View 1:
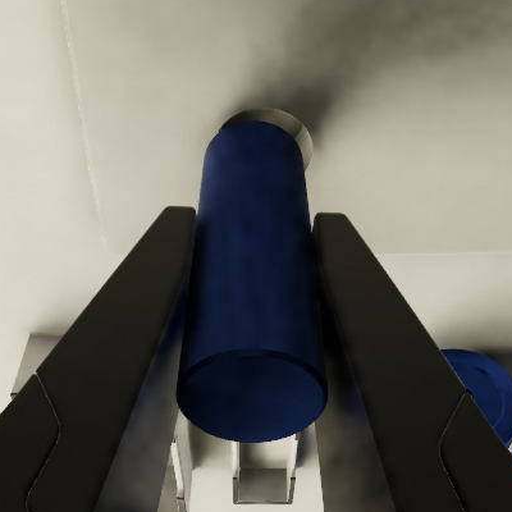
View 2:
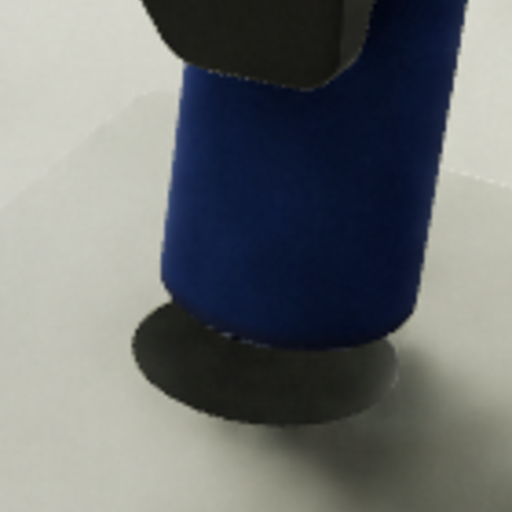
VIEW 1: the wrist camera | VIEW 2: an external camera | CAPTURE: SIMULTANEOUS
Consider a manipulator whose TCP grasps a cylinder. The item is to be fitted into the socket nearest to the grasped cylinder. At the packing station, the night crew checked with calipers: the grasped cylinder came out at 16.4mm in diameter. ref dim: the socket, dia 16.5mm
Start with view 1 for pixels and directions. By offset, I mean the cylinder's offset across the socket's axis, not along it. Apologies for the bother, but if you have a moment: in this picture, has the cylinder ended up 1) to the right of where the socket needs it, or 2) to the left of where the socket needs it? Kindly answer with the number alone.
2
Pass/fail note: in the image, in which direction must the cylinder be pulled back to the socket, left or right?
Right
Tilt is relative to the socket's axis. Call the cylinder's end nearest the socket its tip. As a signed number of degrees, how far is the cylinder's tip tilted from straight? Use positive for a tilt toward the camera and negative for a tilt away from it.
-1.9°
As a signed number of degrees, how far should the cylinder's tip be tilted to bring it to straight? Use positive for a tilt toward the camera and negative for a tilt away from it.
+1.9°
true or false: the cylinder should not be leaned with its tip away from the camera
true
